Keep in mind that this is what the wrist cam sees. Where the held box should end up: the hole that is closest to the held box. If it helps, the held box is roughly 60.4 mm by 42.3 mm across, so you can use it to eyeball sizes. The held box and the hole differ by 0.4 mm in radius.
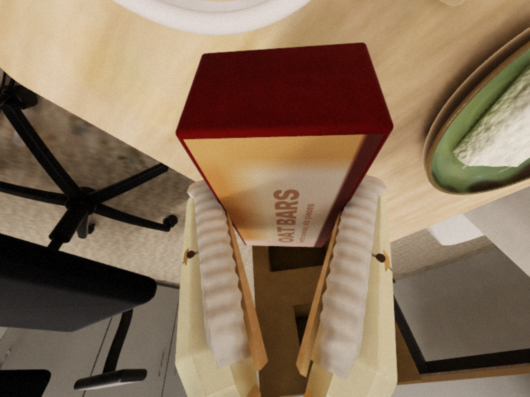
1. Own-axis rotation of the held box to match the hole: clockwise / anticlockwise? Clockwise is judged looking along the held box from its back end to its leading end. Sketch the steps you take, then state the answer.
Across its leading end, its midline runs from (246, 220) to (320, 221)
Matched to the hole, that would run from (246, 226) to (319, 216)
So it's rolled about 9° clockwise
So: Anticlockwise
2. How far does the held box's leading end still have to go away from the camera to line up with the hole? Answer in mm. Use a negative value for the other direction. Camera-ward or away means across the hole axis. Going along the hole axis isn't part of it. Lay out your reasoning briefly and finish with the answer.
Leading end at (283, 221), hole at (299, 244)
Gap along the axis ≈ 31.9 mm
Pushed straight in, it lands at (284, 241)
Its miss has a component of 3.6 px further from the camera
Scale that way ≈ 0.97 px/mm
Offset = 3.6 / 0.97 = 3.7 mm
So: -3.7
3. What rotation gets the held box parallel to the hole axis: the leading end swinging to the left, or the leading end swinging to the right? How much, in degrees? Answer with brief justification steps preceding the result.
Leading end at (283, 221)
50 mm back along its center line: (282, 190)
If it were straight, that would be at (279, 176)
The difference has a component of 2.8 px to the right
At about 1.61 px/mm, that's 2.8 / 1.61 = 1.7 mm
Its back end leans asin(1.7 / 50) = 2° that way, so its leading end points to the left
So: 2 degrees right
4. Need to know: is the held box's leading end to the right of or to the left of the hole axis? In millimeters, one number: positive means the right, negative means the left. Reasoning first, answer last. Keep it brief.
Leading end at (283, 221), hole at (299, 244)
Gap along the axis ≈ 31.9 mm
Pushed straight in, it lands at (284, 241)
Its miss has a component of 15.4 px to the left
Scale that way ≈ 1.09 px/mm
Offset = 15.4 / 1.09 = 14.1 mm
So: -14.1
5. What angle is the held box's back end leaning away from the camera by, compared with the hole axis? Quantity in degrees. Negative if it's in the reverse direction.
-13
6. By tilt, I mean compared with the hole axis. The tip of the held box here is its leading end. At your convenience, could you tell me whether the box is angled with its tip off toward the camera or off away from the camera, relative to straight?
Away
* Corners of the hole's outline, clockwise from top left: (264, 229), (326, 221), (341, 262), (269, 272)
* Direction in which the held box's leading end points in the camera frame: [0.09, 0.47, 0.88]
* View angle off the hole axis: 29 degrees
